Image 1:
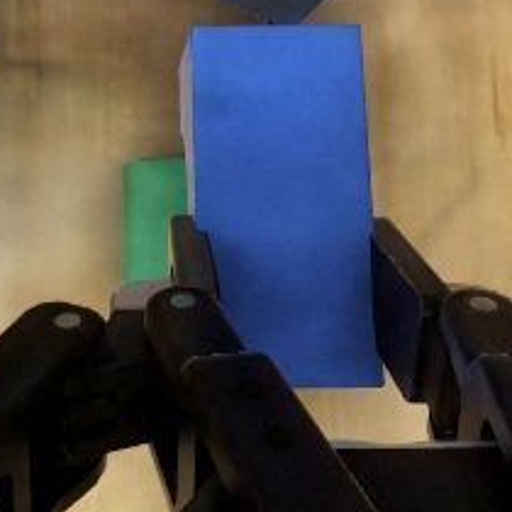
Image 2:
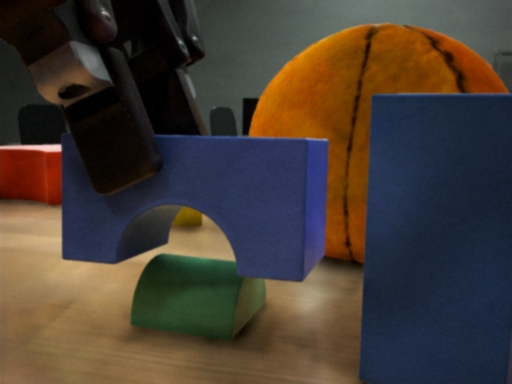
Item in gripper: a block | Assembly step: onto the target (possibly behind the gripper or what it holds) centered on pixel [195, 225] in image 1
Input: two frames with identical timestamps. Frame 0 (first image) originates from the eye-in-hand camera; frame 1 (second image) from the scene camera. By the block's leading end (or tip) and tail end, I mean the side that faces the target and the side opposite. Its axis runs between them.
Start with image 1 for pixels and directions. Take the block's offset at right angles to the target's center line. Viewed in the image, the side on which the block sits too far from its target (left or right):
Right
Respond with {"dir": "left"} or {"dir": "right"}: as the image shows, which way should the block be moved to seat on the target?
{"dir": "left"}
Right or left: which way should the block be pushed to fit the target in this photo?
It should be pushed to the left.
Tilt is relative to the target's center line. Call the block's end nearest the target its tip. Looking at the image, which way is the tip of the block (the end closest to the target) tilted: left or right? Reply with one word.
right
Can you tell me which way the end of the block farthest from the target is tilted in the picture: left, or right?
Left
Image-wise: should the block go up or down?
Down
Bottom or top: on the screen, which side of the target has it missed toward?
top
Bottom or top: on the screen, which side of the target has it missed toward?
top
